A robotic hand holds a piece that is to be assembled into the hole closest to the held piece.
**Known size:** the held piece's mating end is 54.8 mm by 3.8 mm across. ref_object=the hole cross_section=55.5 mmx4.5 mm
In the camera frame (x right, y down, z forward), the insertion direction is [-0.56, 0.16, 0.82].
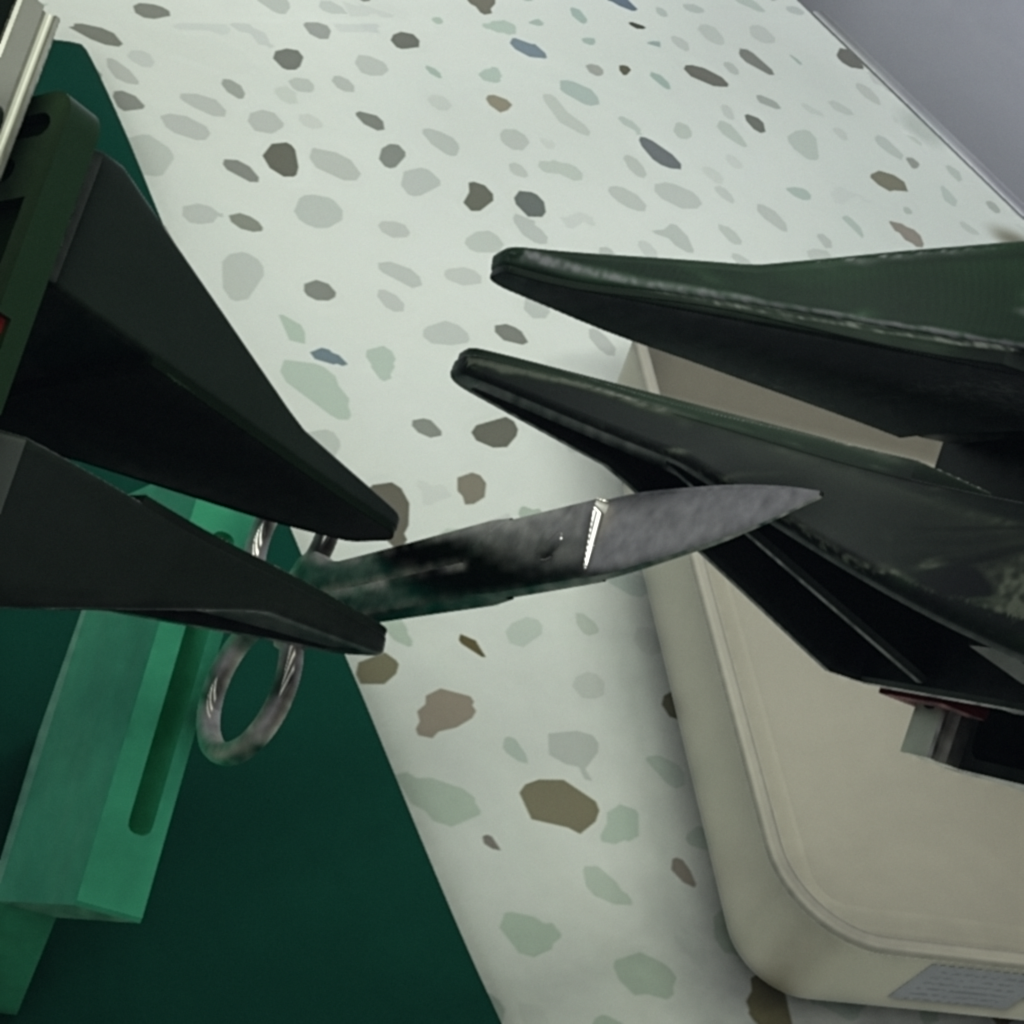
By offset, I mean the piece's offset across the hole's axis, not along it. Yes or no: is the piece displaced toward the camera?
No

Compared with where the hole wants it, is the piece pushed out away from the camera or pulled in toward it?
Pushed out

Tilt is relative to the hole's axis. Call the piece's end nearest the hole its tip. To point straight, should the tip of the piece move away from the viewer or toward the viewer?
away

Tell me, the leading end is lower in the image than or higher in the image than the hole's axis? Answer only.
higher

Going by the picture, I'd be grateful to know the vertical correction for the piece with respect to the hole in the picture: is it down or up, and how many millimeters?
Down, 8.4 mm

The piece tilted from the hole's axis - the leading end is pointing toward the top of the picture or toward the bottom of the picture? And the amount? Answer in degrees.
up, 1.3°

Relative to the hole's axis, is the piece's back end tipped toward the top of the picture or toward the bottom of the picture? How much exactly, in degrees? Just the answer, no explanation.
down, 1.3°

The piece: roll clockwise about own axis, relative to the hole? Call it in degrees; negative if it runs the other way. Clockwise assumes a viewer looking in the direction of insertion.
0.9

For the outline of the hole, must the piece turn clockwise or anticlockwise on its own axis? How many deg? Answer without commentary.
anticlockwise, 0.9°

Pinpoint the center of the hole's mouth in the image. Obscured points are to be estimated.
(182, 679)

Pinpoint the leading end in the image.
(230, 618)

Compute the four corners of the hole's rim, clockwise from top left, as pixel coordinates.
(214, 527), (236, 536), (149, 838), (125, 831)

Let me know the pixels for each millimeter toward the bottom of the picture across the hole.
5.7

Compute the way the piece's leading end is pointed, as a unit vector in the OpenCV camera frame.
[-0.61, 0.15, 0.78]

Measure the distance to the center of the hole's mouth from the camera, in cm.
31.6 cm

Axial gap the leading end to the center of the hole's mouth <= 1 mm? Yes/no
no

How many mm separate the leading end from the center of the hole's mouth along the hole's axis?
5.3 mm

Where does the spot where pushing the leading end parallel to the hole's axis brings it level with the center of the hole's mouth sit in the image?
(217, 621)

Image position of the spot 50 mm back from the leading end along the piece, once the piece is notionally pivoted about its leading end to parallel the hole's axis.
(370, 580)
